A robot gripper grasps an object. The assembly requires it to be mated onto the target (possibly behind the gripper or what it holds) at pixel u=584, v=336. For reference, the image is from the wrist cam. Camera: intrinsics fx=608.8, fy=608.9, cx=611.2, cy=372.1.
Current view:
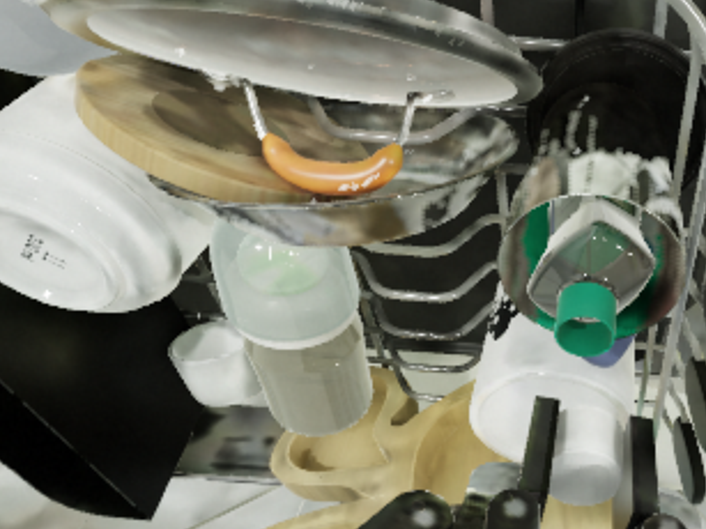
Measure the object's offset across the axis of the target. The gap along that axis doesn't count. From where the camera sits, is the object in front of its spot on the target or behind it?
behind

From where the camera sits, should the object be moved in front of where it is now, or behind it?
in front

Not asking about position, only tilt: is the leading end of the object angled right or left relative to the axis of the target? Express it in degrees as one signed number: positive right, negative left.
-2

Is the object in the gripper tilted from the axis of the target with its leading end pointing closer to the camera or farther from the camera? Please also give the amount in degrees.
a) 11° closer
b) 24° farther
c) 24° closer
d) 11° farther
d

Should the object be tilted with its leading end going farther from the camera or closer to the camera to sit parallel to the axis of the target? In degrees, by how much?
11° closer
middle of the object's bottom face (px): (584, 434)
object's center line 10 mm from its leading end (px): (583, 458)
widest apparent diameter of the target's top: 61 px
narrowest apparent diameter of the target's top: 42 px
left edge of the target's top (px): (553, 334)
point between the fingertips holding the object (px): (585, 435)
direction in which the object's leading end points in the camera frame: [-0.01, -0.63, 0.78]
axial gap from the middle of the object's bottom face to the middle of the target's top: 34.7 mm
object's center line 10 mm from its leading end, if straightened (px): (581, 462)
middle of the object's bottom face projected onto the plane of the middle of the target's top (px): (591, 349)
